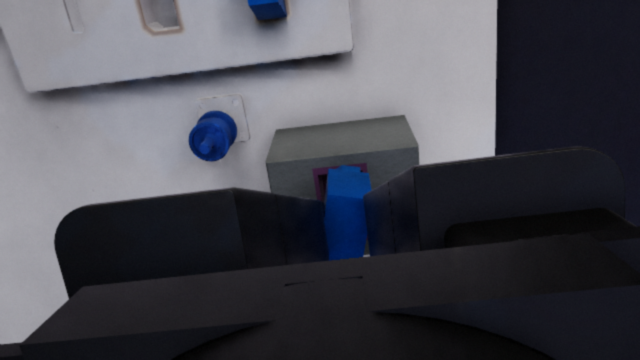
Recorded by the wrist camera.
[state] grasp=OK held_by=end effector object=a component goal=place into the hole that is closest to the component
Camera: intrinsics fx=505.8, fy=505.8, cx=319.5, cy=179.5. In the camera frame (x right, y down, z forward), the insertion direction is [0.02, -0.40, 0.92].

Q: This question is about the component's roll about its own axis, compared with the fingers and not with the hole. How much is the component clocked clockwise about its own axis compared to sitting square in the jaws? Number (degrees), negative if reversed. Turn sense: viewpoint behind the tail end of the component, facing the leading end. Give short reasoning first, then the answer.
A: Across its leading end, its midline runs from (331, 188) to (356, 191)
Square in the fingers, that would run from (331, 191) to (356, 188)
So it's rolled about 15° clockwise
Final answer: 15
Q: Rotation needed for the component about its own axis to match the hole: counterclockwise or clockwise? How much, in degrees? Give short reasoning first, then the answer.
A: Across its leading end, its midline runs from (331, 188) to (356, 191)
Matched to the hole, that would run from (331, 190) to (356, 188)
So it's rolled about 14° clockwise
Final answer: 14 degrees counterclockwise
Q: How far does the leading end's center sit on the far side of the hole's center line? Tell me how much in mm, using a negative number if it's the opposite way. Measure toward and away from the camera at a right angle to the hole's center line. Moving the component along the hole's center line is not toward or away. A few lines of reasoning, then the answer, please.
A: Leading end at (343, 189), hole at (344, 205)
Gap along the axis ≈ 2.9 mm
Pushed straight in, it lands at (343, 185)
Its miss has a component of 19.2 px toward the camera
Scale that way ≈ 2.79 px/mm
Offset = 19.2 / 2.79 = 6.9 mm
Final answer: -6.9
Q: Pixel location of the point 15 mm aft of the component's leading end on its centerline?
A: (344, 212)
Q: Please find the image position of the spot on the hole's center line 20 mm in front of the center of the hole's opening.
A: (345, 235)
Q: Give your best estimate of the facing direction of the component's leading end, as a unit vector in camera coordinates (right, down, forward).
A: [0.03, -0.41, 0.91]
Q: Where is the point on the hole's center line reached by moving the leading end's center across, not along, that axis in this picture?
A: (344, 209)
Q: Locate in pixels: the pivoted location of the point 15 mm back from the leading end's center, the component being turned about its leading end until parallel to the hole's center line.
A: (345, 211)
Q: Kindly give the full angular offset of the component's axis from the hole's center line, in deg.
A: 1
